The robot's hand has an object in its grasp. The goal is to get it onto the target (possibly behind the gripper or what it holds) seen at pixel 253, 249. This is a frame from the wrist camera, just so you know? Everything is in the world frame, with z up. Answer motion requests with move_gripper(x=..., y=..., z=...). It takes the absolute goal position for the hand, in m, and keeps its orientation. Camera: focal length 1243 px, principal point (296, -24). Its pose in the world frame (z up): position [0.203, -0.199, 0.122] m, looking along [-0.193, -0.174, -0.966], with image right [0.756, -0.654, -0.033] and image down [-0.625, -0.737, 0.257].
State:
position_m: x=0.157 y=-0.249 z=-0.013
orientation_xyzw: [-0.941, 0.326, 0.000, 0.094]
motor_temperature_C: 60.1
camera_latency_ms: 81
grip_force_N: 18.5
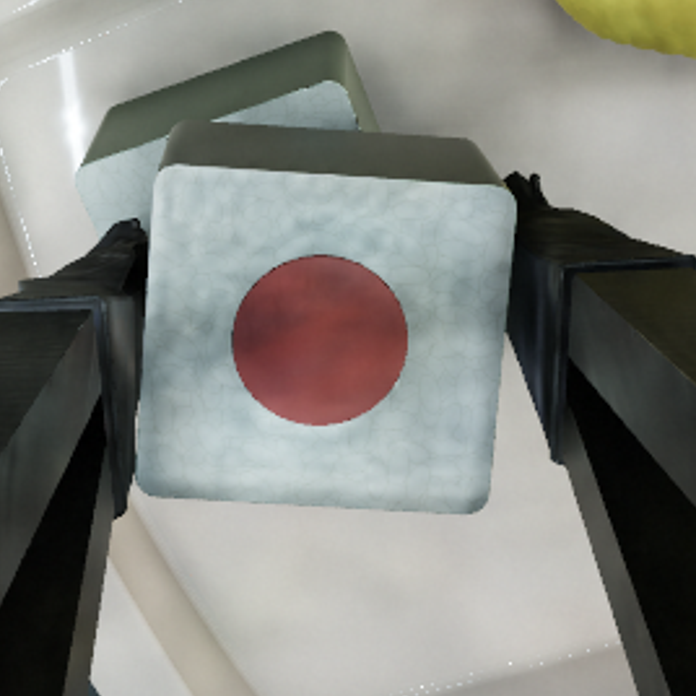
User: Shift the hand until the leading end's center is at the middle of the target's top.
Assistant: move_gripper(x=0.150, y=-0.245, z=-0.021)
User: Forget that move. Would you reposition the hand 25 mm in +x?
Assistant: move_gripper(x=0.182, y=-0.249, z=-0.013)
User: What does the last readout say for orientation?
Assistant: [-0.941, 0.326, 0.000, 0.094]
